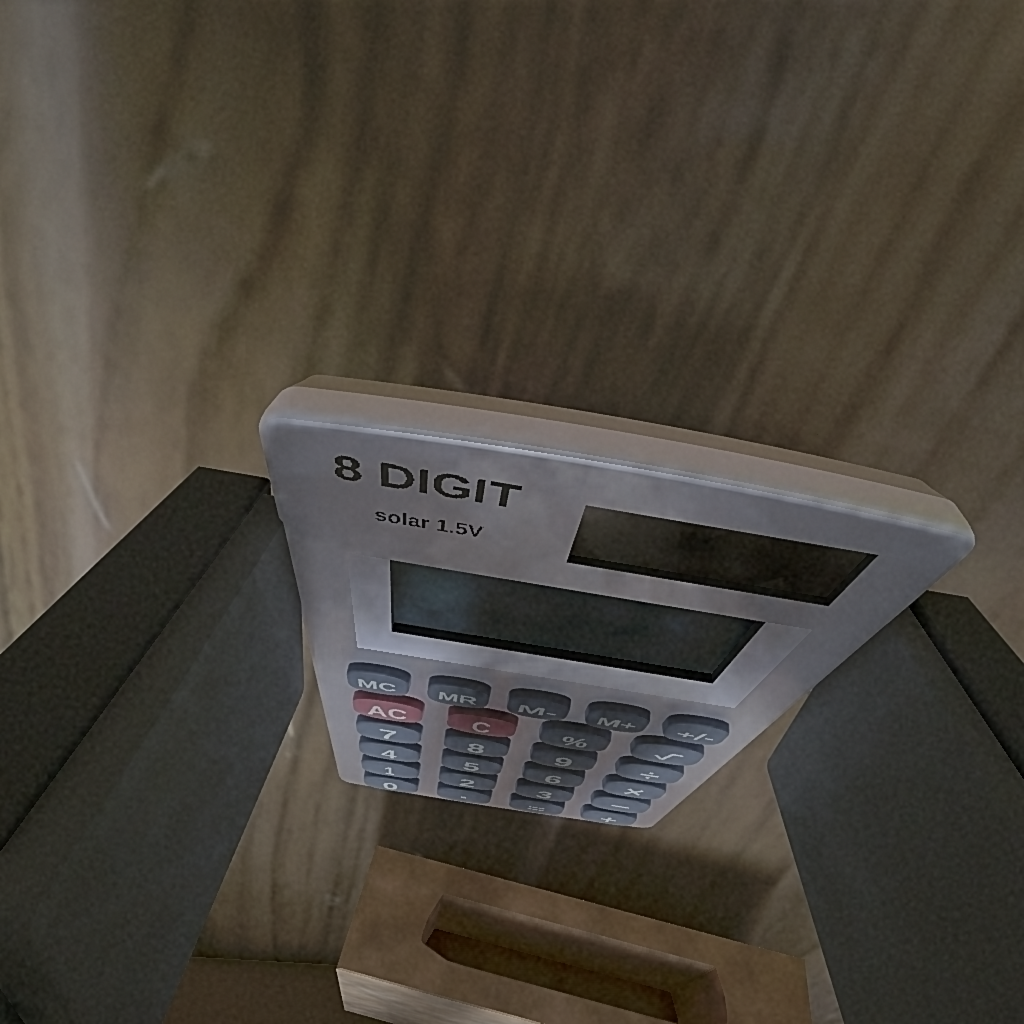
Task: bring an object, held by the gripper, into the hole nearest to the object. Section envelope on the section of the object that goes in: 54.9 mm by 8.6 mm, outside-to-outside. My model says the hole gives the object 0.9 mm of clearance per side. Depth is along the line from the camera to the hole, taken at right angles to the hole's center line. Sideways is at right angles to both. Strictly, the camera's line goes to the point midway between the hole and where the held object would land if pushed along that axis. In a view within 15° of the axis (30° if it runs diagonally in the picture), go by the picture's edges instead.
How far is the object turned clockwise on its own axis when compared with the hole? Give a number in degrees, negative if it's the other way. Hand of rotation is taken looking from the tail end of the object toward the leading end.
-6

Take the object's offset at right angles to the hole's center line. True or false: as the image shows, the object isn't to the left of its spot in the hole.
False

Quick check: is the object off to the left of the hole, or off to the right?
It's off to the left.

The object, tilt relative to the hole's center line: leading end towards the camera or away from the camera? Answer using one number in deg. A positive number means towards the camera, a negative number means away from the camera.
-5

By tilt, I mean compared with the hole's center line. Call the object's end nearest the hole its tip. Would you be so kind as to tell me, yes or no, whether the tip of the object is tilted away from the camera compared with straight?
Yes

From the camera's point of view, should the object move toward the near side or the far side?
Toward the near side.
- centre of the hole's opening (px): [574, 961]
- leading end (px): [497, 789]
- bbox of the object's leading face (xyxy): [352, 762, 641, 827]
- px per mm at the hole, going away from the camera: 6.0
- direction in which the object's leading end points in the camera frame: [-0.13, 0.63, 0.76]
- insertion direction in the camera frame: [-0.15, 0.70, 0.69]
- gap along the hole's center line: 24 mm
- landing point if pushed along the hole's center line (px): [482, 836]
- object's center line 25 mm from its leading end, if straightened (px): [518, 722]
